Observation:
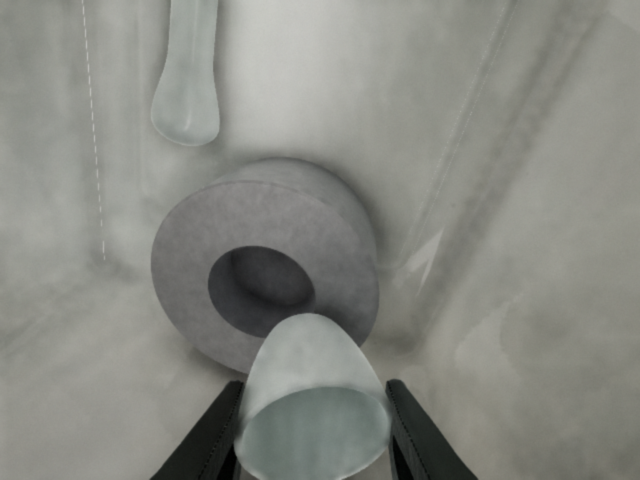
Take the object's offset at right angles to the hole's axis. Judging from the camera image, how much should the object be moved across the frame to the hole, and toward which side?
21.5 mm toward the left
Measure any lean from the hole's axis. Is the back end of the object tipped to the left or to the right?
right
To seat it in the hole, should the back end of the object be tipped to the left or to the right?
left
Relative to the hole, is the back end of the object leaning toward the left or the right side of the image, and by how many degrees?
Toward the right side, 14 degrees
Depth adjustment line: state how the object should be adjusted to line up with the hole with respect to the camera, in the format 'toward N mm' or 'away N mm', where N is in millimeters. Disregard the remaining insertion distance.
toward 9.5 mm
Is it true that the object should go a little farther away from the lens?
No
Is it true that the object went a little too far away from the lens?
Yes
